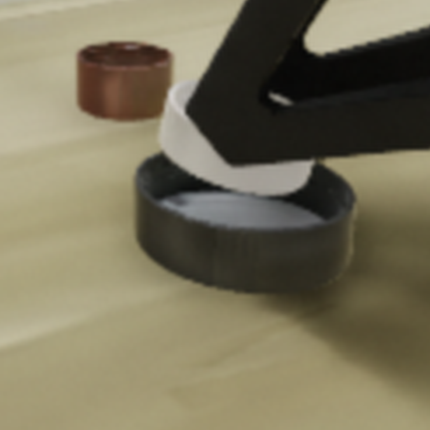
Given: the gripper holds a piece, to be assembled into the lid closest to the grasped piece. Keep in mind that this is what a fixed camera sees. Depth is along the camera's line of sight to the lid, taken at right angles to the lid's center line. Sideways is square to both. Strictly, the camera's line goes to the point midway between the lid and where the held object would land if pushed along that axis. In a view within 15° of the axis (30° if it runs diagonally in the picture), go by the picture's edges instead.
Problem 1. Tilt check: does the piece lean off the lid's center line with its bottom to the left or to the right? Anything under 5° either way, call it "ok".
Left
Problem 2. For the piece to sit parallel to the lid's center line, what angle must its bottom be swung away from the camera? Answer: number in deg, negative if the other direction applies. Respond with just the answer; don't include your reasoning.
-4
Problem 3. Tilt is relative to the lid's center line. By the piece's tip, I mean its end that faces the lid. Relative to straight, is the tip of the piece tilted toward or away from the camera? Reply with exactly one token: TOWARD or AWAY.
AWAY
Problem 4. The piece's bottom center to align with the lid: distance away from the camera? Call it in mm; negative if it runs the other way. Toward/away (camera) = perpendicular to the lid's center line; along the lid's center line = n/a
0
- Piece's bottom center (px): (230, 156)
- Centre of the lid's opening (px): (240, 182)
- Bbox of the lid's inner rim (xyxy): [140, 144, 348, 229]
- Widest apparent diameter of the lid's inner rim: 210 px
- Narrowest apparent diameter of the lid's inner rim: 82 px
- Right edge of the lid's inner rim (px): (349, 192)
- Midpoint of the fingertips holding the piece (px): (228, 112)
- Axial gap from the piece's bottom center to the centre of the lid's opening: 5 mm
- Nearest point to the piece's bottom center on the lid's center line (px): (241, 158)
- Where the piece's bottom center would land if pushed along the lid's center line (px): (229, 180)
